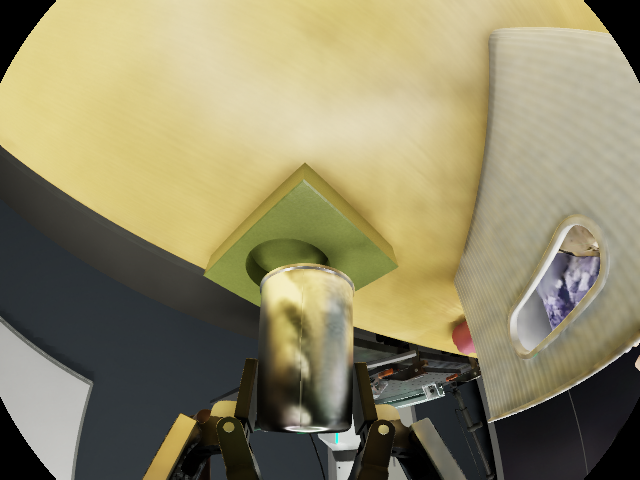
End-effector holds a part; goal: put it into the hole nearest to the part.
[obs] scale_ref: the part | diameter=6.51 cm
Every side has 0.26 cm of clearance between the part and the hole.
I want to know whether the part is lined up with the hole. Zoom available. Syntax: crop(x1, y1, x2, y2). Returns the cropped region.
crop(130, 130, 470, 470)
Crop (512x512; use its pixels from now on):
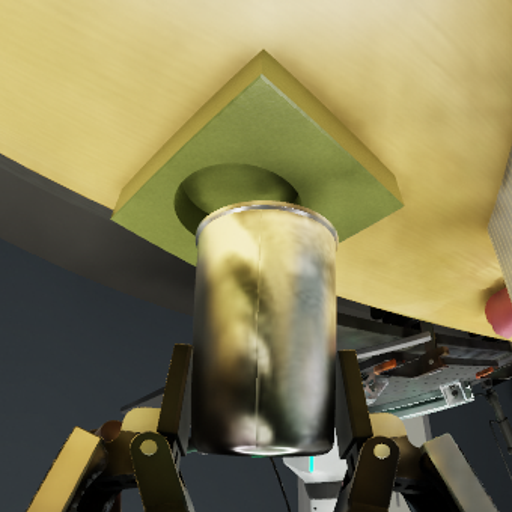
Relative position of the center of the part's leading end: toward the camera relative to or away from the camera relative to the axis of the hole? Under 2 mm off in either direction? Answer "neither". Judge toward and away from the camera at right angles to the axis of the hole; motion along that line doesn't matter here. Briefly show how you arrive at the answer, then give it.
Leading end at (266, 244), hole at (237, 212)
Gap along the axis ≈ 31.3 mm
Pushed straight in, it lands at (267, 195)
Its miss has a component of 18.4 px toward the camera
Scale that way ≈ 1.28 px/mm
Offset = 18.4 / 1.28 = 14.4 mm
Answer: toward
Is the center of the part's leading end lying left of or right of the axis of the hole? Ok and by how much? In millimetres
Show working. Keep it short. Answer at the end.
Leading end at (266, 244), hole at (237, 212)
Gap along the axis ≈ 31.3 mm
Pushed straight in, it lands at (267, 195)
Its miss has a component of 29.0 px right
Scale that way ≈ 1.9 px/mm
Offset = 29.0 / 1.9 = 15.3 mm
Answer: right, 15.3 mm
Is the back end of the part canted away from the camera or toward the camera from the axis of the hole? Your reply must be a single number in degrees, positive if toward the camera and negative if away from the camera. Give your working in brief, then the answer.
Leading end at (266, 244)
50 mm back along its center line: (264, 351)
If it were straight, that would be at (265, 348)
The difference has a component of 3.3 px away from the camera
At about 0.86 px/mm, that's 3.3 / 0.86 = 3.8 mm
Its back end leans asin(3.8 / 50) = 4° that way, so its leading end points toward the camera
Answer: -4
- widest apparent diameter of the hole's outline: 129 px
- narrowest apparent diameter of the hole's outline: 86 px
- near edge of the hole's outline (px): (238, 163)
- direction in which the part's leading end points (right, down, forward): [-0.01, -0.72, 0.70]
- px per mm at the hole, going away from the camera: 1.2
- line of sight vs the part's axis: 58°
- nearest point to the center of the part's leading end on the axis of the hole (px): (233, 260)
